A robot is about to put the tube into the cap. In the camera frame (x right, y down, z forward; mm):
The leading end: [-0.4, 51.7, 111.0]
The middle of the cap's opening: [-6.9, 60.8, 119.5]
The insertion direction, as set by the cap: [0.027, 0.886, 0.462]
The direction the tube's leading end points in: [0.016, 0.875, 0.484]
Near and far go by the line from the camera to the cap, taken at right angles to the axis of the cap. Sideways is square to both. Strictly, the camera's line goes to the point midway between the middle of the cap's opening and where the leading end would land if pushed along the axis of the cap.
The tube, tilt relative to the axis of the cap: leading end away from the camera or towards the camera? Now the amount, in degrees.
Away, 1°
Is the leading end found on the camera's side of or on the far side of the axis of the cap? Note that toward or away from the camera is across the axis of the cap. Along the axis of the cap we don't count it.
Camera's side
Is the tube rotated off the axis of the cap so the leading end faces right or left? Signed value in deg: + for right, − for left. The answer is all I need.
0
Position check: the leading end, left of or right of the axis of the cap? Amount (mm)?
Right, 7 mm
